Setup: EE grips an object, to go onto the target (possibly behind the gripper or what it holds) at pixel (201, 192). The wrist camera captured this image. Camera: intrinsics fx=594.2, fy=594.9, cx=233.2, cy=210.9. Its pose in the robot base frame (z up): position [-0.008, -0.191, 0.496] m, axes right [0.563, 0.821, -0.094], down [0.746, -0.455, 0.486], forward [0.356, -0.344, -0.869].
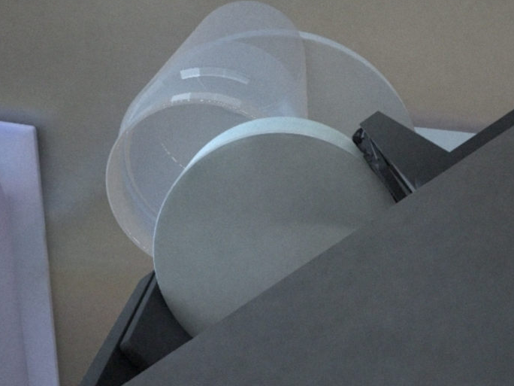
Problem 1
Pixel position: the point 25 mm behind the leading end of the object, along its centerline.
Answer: (279, 257)
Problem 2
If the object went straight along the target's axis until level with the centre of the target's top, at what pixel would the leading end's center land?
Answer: (281, 206)
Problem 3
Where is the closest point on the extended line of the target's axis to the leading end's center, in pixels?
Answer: (194, 214)
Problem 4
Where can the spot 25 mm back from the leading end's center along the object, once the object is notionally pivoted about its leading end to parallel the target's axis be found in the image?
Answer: (278, 276)
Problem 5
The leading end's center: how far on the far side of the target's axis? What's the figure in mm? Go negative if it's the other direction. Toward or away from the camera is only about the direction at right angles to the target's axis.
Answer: 0
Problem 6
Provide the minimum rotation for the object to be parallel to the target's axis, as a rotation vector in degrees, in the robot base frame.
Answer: [8, 11, 0]
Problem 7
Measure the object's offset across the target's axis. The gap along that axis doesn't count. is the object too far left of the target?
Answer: no
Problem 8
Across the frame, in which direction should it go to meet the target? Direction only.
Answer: left
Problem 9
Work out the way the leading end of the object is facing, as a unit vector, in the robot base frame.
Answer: [0.19, -0.14, -0.97]
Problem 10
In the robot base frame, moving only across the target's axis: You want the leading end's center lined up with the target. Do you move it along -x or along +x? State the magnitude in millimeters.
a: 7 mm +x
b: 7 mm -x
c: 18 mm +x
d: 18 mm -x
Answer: d
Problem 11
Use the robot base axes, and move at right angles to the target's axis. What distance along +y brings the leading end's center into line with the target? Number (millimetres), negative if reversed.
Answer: -20
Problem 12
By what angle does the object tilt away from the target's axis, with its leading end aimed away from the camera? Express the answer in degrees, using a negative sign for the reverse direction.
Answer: 13
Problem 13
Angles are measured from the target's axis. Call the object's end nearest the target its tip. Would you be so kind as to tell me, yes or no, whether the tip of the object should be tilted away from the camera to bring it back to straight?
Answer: No
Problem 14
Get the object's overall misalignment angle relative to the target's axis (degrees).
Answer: 13°
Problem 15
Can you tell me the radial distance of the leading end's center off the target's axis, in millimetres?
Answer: 27 mm
